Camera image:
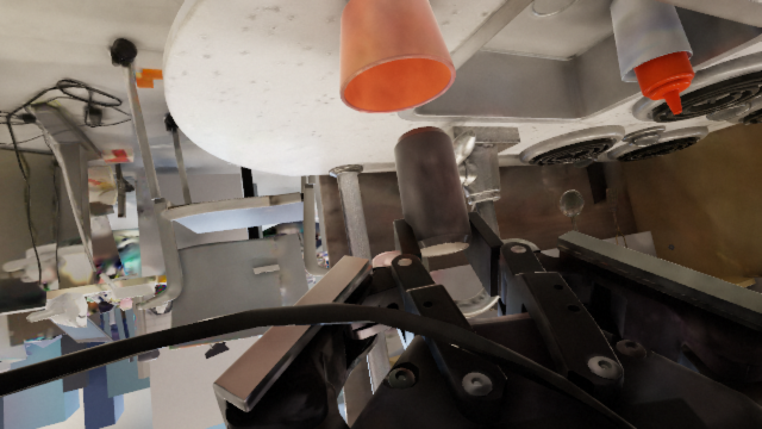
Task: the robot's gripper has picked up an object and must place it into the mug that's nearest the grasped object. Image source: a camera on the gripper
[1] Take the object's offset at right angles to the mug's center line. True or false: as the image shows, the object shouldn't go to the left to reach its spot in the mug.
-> False

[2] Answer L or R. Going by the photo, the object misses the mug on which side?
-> R

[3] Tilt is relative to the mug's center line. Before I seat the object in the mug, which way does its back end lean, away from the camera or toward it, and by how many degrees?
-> Toward the camera, by 11.3 degrees.
